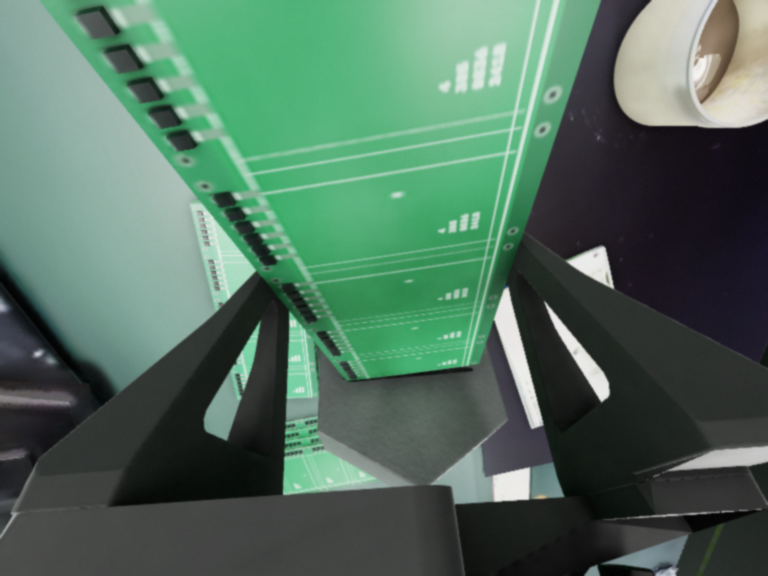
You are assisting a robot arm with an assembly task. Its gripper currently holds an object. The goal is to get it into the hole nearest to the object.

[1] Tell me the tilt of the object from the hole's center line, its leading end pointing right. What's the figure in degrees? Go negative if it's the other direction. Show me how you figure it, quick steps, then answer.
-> Leading end at (411, 371)
50 mm back along its center line: (405, 339)
If it were straight, that would be at (422, 329)
The difference has a component of 14.2 px left
At about 2.11 px/mm, that's 14.2 / 2.11 = 6.7 mm
Its tail end leans asin(6.7 / 50) = 8° that way, so its leading end points right
So: 8
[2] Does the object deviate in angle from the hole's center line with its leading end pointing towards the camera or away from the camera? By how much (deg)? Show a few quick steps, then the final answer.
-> If it were straight, the object would be seen about 25° from end-on
It's seen about 17° from end-on
Its tail end leans 25 - 17 = 8° towards the camera, so its leading end points away from the camera
So: 8° away
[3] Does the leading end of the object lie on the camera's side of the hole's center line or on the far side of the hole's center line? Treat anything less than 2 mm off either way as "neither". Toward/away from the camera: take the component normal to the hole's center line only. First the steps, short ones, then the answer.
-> Leading end at (411, 371), hole at (408, 372)
Gap along the axis ≈ 9.5 mm
Pushed straight in, it lands at (410, 378)
Its miss has a component of 4.9 px towards the camera
Scale that way ≈ 1.5 px/mm
Offset = 4.9 / 1.5 = 3.3 mm
So: Camera's side
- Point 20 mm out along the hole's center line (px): (411, 358)
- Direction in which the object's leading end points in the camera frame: [0.13, 0.52, 0.84]
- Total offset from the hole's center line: 3.8 mm
